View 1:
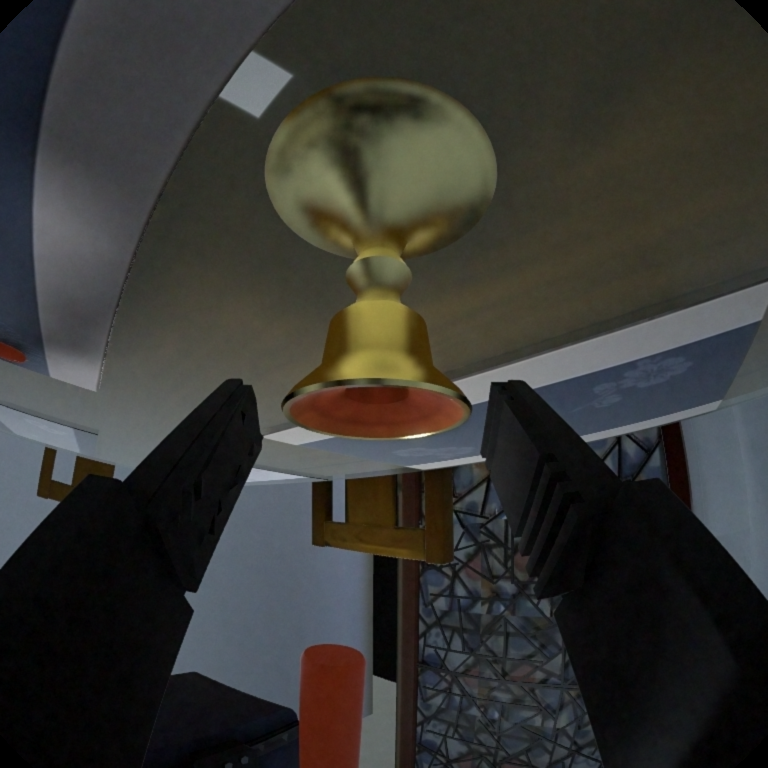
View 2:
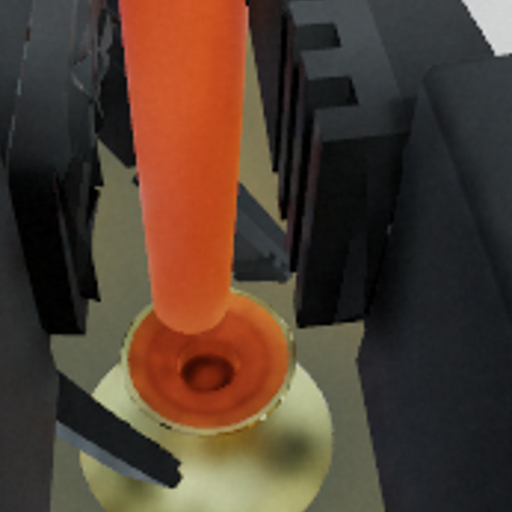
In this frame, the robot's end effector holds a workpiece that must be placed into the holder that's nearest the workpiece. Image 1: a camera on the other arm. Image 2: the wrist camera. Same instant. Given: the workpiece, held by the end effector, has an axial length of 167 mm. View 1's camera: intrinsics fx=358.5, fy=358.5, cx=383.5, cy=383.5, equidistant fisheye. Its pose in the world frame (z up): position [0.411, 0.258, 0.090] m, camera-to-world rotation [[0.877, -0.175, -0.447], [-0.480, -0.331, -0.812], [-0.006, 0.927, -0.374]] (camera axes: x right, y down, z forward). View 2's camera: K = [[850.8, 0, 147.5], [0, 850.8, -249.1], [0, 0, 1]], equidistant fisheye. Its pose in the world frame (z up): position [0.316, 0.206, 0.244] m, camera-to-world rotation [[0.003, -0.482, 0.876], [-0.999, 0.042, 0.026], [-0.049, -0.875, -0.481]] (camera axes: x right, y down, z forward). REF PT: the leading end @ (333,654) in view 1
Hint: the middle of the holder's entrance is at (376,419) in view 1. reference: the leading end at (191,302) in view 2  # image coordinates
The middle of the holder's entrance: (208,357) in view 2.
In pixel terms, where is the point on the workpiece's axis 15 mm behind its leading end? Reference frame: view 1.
(330,719)
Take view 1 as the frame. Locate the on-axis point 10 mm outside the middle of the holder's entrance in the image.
(375,472)
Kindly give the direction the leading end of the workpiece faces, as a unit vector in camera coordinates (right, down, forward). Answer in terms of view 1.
[0.06, -0.94, 0.34]
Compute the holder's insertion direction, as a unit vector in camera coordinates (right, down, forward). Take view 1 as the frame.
[0.01, -0.93, 0.37]
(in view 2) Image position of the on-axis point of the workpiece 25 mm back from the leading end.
(189,239)
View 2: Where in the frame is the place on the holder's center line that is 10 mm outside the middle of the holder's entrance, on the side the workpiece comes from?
(208,340)
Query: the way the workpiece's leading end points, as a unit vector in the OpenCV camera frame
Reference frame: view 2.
[0.05, 0.84, 0.54]
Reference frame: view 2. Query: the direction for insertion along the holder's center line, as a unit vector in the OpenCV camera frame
[0.05, 0.88, 0.48]
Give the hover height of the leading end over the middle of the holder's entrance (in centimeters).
4.39
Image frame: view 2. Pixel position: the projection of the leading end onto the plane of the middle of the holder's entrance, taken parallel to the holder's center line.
(193,386)
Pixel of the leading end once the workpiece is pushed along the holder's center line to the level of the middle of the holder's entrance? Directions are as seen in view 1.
(338,419)
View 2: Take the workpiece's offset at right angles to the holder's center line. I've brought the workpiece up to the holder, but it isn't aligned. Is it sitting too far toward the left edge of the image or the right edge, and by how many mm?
The left edge, 2.9 mm
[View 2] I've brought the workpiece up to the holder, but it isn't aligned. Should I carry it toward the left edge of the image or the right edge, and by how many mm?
The right edge, 2.9 mm
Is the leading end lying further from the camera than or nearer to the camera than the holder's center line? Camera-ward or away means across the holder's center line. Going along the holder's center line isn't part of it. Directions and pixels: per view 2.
nearer
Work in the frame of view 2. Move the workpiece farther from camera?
Yes
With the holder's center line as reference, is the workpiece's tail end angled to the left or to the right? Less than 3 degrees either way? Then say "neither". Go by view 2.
neither
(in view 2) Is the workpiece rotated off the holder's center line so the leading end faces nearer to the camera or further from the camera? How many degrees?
3.7 degrees further
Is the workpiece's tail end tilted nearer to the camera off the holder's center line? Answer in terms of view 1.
no
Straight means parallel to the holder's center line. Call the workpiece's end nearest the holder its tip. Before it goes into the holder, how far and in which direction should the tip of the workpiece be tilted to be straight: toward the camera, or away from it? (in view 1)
2.1° away from the camera
